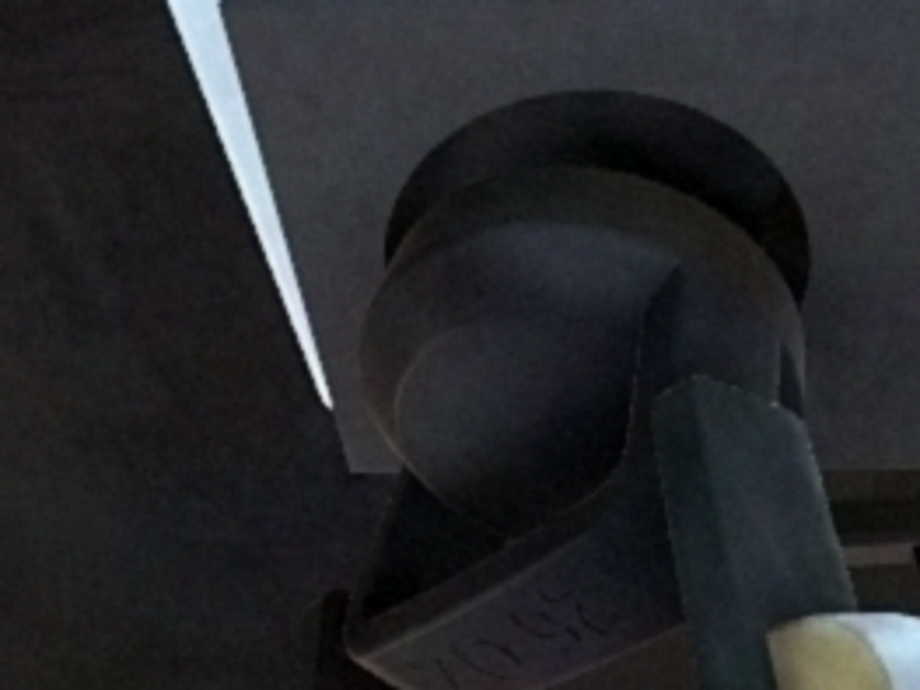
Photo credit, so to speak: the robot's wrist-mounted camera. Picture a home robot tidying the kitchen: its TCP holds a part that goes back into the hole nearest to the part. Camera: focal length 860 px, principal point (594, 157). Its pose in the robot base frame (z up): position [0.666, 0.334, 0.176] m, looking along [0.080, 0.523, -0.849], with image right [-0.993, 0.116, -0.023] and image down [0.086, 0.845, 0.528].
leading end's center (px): (588, 338)
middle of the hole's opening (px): (596, 277)
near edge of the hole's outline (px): (603, 88)
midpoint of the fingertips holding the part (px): (526, 462)
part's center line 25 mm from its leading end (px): (562, 451)
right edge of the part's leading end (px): (800, 368)
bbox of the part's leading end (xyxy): [387, 164, 802, 474]
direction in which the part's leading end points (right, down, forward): [0.16, -0.54, 0.83]
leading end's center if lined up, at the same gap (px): (595, 314)
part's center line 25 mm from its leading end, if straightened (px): (584, 451)
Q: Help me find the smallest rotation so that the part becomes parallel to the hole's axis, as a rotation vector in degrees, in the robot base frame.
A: [0, -8, 0]
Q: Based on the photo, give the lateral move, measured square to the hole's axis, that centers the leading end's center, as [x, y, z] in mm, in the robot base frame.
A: [-1.9, -5.7, 0.0]
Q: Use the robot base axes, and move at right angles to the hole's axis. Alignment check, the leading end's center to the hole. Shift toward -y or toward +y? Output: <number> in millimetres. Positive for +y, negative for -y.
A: -5.7
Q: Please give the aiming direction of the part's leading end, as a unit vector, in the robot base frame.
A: [-0.14, 0.00, -0.99]
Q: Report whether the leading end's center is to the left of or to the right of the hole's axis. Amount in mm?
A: 1.0 mm left
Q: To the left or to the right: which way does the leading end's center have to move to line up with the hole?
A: right
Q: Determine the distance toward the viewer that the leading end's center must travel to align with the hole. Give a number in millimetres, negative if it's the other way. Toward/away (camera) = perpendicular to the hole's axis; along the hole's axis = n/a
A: 5.9
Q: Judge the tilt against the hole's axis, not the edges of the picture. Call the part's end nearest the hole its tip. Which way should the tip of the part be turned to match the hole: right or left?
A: Left
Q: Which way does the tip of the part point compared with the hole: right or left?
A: Right
